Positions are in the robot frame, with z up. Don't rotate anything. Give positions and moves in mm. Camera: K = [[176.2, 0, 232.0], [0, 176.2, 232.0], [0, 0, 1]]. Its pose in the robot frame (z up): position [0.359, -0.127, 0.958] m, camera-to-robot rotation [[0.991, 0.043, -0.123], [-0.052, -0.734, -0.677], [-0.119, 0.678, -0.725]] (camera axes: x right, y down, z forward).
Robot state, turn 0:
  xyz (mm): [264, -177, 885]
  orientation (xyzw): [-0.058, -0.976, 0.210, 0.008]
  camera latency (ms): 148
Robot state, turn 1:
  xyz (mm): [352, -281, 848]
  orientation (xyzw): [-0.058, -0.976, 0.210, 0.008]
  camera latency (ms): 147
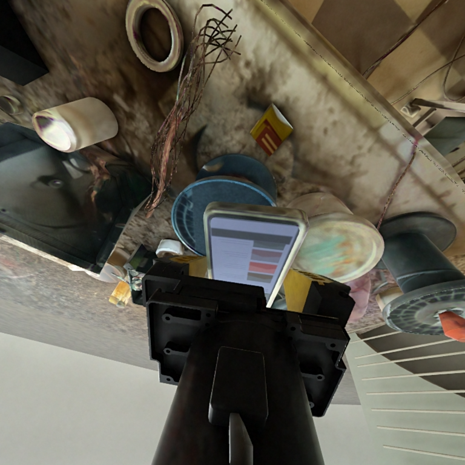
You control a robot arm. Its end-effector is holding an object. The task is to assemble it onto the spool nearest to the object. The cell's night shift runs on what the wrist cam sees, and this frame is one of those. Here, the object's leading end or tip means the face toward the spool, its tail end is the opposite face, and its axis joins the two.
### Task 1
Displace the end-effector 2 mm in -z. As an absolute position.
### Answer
[352, -281, 846]
